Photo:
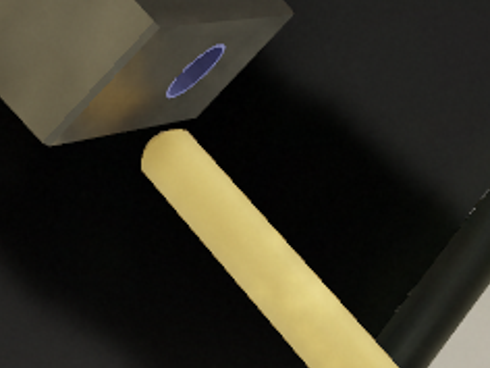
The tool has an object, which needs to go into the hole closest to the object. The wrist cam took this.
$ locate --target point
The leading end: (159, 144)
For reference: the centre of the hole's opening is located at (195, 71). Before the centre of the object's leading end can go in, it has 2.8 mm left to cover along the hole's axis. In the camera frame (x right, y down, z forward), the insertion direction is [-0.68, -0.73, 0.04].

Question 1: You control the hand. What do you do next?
Swing the object's tail end 18 degrees to the far side, pivoting on its leading end. Move the object 7 mm right. Then guide it straight in.
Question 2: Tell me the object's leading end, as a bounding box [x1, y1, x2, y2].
[134, 122, 184, 167]
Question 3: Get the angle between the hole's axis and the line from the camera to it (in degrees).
77 degrees
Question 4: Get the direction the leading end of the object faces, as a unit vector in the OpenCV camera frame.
[-0.64, -0.69, 0.34]
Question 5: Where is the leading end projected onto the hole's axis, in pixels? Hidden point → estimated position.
(216, 94)
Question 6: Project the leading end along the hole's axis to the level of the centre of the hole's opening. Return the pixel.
(138, 122)
